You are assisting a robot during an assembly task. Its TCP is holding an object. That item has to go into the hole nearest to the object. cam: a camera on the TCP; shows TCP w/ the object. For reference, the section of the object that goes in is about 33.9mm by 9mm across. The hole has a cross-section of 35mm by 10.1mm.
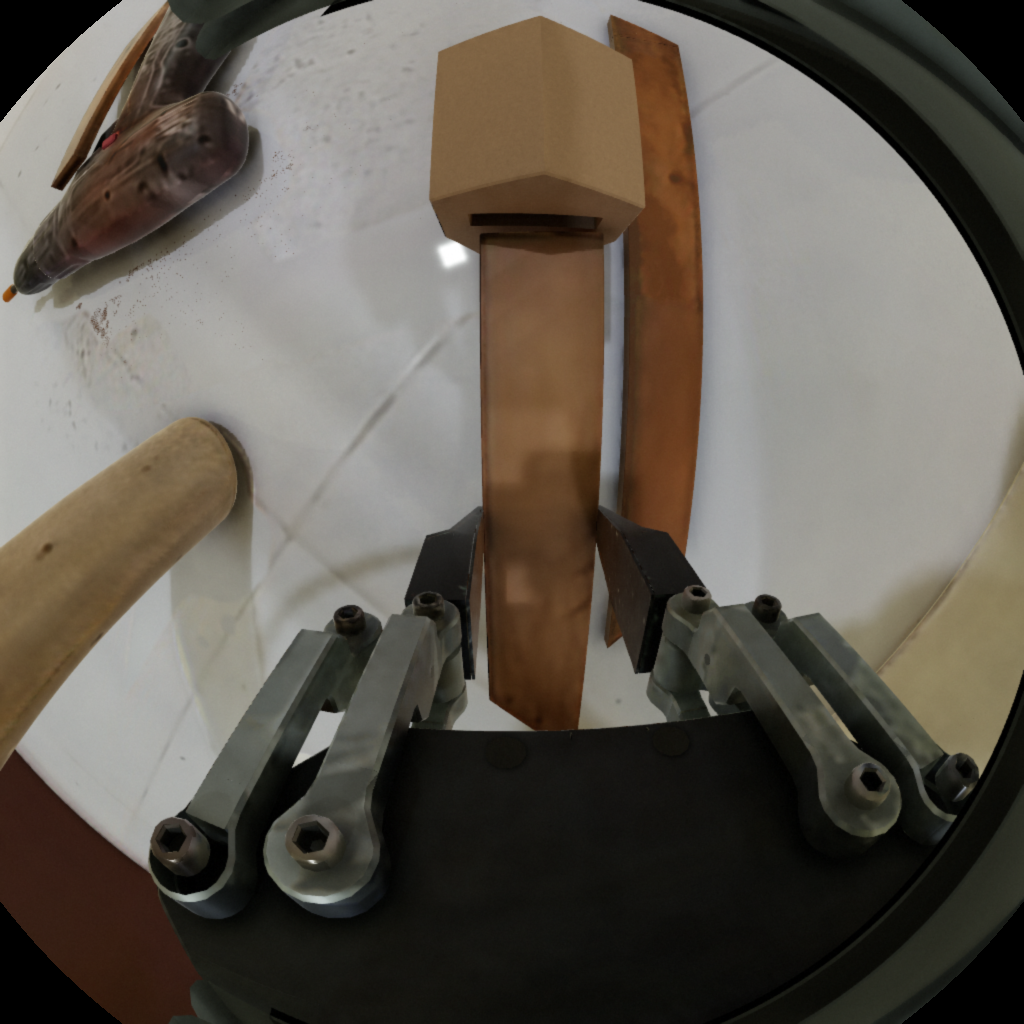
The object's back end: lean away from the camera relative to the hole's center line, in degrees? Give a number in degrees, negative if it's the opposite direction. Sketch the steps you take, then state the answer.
If it were straight, the object would be seen about 71° from end-on
It's seen about 72° from end-on
Its back end leans 72 - 71 = 1° away from the camera, so its leading end points towards the camera
So: 1

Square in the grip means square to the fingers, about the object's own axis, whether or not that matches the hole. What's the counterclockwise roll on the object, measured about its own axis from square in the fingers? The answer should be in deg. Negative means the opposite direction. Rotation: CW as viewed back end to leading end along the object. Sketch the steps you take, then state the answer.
Across its leading end, its midline runs from (480, 233) to (600, 236)
Square in the fingers, that would run from (480, 233) to (600, 236)
So it's rolled about 0°
So: 0

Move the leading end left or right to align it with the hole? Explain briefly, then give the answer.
Leading end at (541, 233), hole at (534, 220)
Gap along the axis ≈ 1.9 mm
Pushed straight in, it lands at (541, 227)
Its miss has a component of 6.1 px right
Scale that way ≈ 3.67 px/mm
Offset = 6.1 / 3.67 = 1.7 mm
So: left

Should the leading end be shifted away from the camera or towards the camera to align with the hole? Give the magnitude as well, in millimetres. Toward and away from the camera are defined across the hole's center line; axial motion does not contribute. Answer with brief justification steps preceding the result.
Leading end at (541, 233), hole at (534, 220)
Gap along the axis ≈ 1.9 mm
Pushed straight in, it lands at (541, 227)
Its miss has a component of 7.6 px away from the camera
Scale that way ≈ 1.17 px/mm
Offset = 7.6 / 1.17 = 6.5 mm
So: towards, 6.5 mm

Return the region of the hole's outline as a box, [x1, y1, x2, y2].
[467, 213, 603, 229]

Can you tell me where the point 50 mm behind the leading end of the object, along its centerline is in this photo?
(542, 405)

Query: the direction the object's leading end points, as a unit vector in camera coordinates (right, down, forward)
[-0.01, -0.95, -0.32]

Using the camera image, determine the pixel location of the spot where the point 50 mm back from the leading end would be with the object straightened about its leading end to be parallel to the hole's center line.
(540, 405)

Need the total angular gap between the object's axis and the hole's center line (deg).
1°
